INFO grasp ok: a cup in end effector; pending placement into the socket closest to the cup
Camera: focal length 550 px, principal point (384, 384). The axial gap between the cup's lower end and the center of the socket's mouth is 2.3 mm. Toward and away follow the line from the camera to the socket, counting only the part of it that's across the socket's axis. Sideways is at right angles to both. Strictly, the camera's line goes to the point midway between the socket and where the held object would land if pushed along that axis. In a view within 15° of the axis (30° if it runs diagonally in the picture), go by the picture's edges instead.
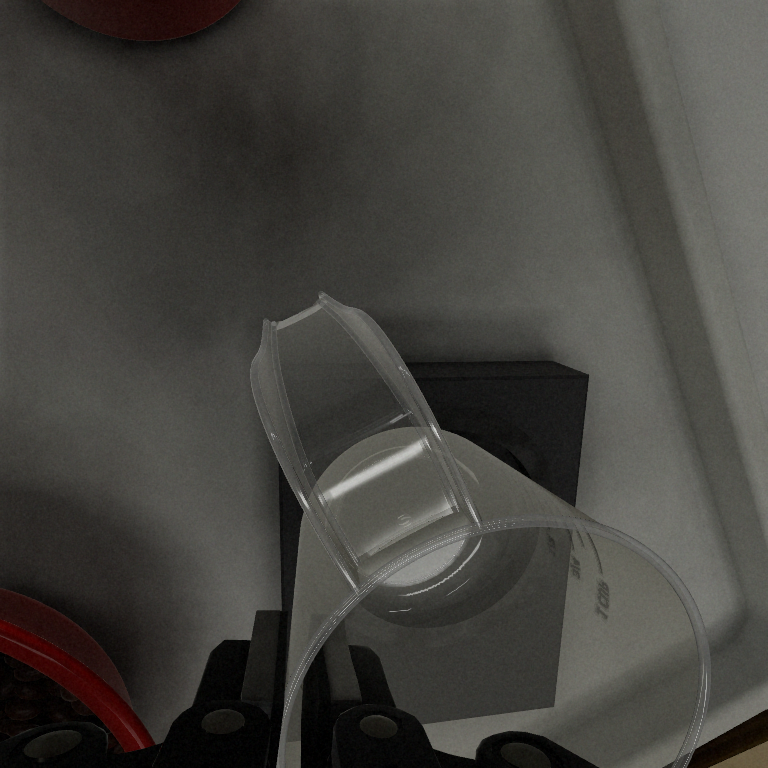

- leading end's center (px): (403, 519)
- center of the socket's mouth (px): (439, 533)
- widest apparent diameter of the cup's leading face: 174 px
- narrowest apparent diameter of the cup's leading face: 155 px
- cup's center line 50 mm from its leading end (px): (449, 611)
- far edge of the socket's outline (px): (480, 613)
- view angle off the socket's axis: 32°
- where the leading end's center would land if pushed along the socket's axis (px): (402, 516)
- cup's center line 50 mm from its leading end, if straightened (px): (448, 614)
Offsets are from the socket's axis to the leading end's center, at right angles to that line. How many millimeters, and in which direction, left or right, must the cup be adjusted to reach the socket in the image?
8.3 mm, right
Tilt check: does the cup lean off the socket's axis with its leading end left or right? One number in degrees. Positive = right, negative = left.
-1
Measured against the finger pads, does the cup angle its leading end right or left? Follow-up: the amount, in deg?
left, 4°
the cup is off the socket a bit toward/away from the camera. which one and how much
toward, 12.3 mm
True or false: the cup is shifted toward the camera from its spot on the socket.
True
